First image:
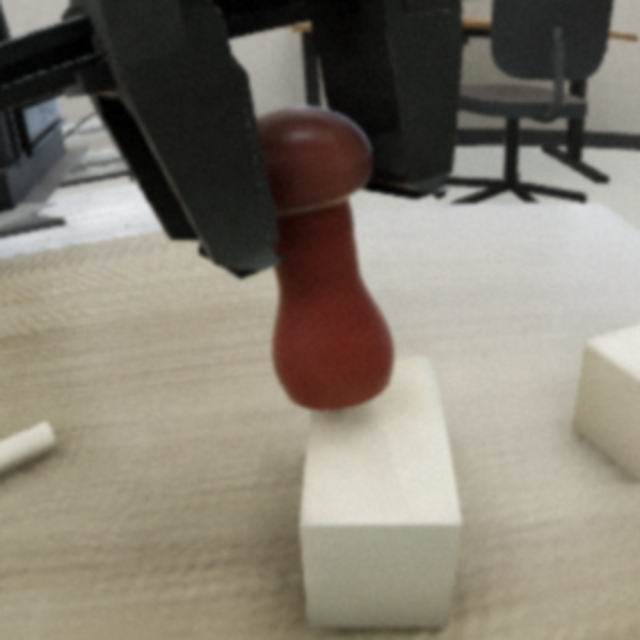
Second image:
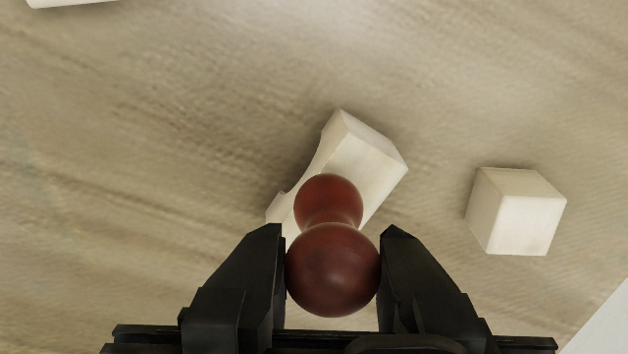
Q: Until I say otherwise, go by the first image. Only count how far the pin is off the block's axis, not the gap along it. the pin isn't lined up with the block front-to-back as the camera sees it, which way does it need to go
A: forward, toward the camera
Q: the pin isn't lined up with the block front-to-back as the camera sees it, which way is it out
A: back, away from the camera
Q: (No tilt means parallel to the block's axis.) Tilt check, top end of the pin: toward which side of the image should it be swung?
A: Right
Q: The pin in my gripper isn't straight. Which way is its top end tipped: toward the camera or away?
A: Away from the camera.
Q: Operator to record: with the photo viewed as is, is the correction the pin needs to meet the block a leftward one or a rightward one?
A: Rightward
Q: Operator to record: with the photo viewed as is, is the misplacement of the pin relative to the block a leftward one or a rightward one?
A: Leftward
